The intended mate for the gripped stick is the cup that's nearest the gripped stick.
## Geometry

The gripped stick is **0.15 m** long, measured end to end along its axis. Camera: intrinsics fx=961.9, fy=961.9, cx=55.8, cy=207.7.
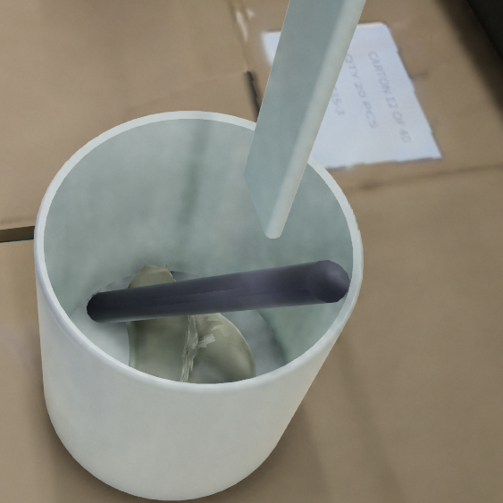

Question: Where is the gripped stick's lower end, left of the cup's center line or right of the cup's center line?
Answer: Right

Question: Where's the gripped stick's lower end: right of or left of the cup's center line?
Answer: Right

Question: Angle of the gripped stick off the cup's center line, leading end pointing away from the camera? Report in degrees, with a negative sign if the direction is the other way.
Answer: 1

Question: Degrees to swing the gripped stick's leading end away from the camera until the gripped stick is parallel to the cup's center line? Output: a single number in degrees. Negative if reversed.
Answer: -1

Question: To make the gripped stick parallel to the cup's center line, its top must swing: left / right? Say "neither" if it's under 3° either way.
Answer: neither

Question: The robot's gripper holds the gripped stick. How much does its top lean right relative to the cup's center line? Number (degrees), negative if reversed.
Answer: 0

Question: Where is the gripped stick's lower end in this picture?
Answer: (261, 203)

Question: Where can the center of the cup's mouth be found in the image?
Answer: (196, 237)

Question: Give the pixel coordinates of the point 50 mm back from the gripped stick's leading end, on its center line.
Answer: (305, 58)

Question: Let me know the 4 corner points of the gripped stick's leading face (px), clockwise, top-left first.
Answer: (241, 169), (257, 166), (282, 239), (265, 241)

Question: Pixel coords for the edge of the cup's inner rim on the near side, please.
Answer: (157, 377)

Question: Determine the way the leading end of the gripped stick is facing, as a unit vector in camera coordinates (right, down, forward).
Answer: [0.02, 0.54, 0.84]

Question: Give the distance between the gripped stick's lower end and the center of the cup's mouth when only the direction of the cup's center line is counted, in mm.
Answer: 21 mm

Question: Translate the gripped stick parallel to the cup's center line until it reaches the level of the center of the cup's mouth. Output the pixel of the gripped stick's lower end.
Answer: (247, 250)

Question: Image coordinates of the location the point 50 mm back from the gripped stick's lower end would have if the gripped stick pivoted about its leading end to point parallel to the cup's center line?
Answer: (306, 55)
